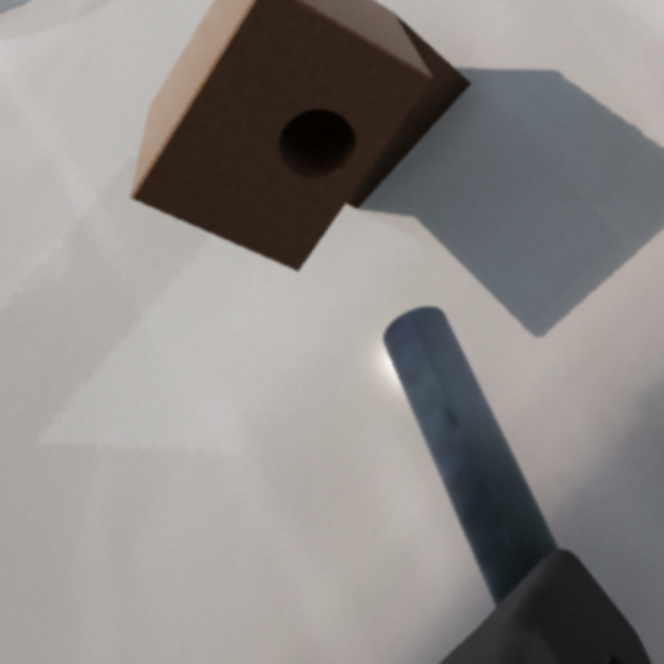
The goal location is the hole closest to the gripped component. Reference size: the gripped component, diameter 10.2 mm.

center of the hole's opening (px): [317, 144]
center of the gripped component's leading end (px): [411, 322]
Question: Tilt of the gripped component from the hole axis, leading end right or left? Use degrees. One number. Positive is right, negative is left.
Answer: -7
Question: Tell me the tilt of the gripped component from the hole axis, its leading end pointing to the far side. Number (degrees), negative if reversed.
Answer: -25
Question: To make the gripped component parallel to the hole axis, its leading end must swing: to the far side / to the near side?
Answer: far side
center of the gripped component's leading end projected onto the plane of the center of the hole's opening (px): [390, 255]
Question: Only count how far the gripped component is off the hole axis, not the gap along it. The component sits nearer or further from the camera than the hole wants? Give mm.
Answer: Further, 24.0 mm.
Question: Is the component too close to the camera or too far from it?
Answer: Too far
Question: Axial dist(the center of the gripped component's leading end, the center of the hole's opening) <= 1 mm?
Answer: no
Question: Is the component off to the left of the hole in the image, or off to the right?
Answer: It's off to the right.
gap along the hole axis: 18.6 mm
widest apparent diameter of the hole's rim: 78 px
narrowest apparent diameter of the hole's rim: 69 px
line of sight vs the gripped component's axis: 65°
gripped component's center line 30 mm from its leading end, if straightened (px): [461, 479]
